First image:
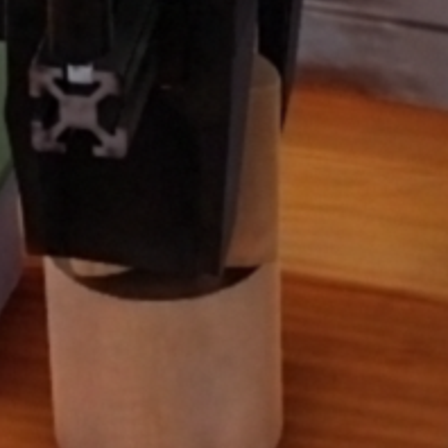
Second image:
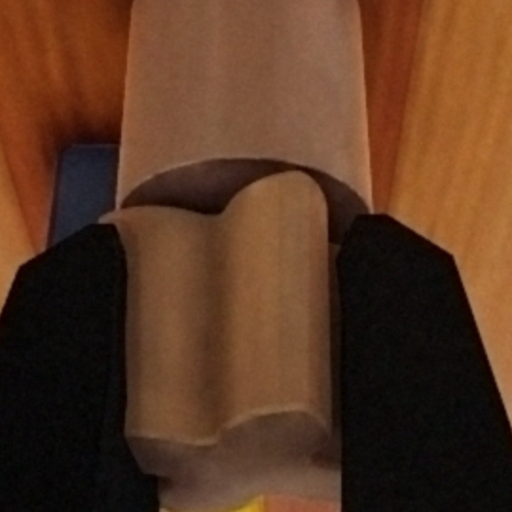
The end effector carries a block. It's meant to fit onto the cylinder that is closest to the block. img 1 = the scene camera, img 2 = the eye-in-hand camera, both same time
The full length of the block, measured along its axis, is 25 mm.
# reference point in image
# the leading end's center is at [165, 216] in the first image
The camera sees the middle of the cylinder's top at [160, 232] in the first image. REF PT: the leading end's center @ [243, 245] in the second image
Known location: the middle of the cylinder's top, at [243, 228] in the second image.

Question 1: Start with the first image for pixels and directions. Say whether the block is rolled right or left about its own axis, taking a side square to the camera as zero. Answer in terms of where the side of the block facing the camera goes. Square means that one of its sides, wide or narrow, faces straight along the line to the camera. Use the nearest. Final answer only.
Right
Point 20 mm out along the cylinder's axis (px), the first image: [155, 94]
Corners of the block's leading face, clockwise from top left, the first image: [56, 168], [253, 154], [280, 266], [73, 280]
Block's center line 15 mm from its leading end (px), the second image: [239, 373]
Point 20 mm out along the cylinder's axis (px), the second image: [241, 401]
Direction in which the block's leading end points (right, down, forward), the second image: [0.03, -0.79, 0.61]
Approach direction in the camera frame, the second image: [0.02, -0.80, 0.59]
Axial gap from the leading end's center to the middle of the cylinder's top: 0.25 cm
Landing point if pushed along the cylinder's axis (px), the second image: [243, 225]
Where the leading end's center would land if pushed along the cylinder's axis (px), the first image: [166, 232]
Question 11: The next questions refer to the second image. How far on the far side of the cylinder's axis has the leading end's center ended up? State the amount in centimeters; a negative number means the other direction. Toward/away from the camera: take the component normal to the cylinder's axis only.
-0.08
